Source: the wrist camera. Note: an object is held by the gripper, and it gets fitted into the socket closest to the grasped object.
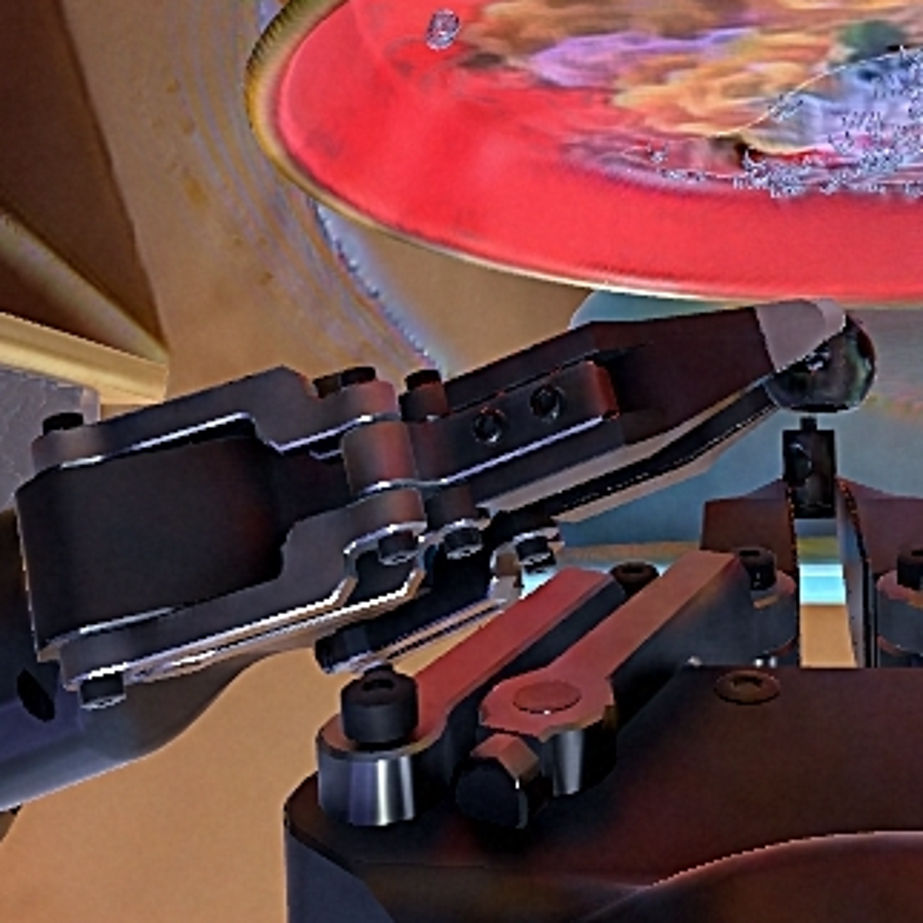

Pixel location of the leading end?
(808, 417)
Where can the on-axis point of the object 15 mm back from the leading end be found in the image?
(811, 515)
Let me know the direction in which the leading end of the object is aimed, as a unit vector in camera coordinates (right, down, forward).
[-0.01, -0.98, 0.20]
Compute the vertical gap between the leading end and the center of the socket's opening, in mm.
1 mm
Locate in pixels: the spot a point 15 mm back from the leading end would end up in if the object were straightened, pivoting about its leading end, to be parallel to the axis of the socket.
(810, 515)
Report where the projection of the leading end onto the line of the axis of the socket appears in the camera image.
(819, 414)
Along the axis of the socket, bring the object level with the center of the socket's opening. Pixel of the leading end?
(808, 410)
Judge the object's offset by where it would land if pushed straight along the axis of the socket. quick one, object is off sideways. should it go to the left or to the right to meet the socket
to the right
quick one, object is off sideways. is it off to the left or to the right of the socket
to the left
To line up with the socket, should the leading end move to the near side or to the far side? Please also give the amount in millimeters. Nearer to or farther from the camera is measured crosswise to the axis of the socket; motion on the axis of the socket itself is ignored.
Unclear from this view: somewhere between 9 mm to the near side and 4 mm to the far side. A closer look or another angle would help.
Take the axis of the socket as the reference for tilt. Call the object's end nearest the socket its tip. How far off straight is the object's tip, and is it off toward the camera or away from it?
5°, toward the camera
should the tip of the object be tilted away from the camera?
yes
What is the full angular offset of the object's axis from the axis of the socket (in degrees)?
5 degrees
